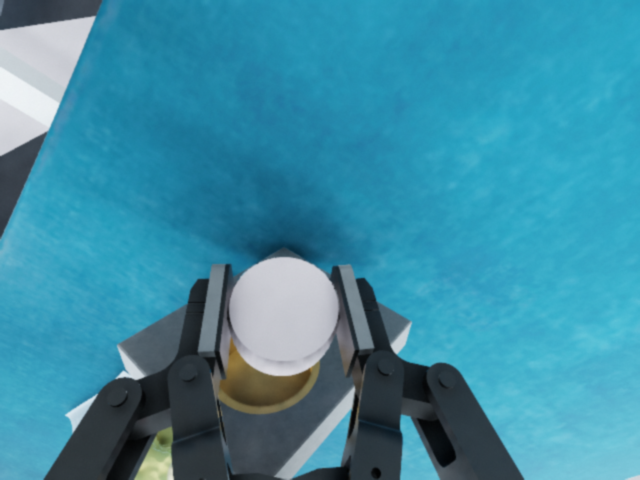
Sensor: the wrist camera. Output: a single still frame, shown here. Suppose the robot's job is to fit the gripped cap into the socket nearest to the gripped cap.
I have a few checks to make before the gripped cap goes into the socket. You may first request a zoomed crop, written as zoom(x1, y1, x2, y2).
zoom(140, 200, 420, 480)
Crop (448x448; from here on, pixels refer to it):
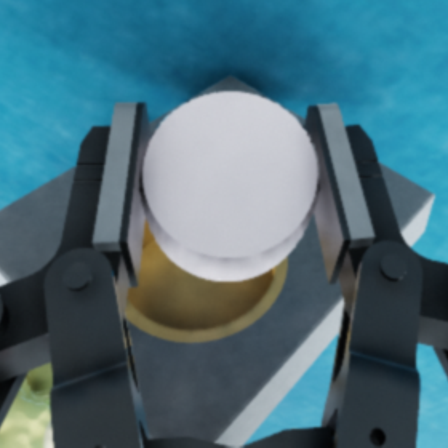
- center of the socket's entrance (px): x=199, y=258
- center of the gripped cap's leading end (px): x=229, y=197
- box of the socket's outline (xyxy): [119, 199, 276, 330]
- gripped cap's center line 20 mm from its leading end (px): x=231, y=170
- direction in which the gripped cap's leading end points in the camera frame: [-0.11, 0.51, 0.86]
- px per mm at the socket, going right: 3.3
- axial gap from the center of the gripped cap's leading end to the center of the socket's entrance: 38.9 mm
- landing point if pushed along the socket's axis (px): x=228, y=290
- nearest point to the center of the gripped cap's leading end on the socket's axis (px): x=196, y=166
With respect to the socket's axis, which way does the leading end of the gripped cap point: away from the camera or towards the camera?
away
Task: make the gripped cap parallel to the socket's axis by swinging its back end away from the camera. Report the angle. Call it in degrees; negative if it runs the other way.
24.8
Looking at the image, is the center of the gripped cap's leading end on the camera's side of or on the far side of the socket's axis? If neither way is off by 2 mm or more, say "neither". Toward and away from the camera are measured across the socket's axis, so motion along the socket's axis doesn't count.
camera's side
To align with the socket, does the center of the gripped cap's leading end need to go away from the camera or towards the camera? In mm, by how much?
away, 11.7 mm
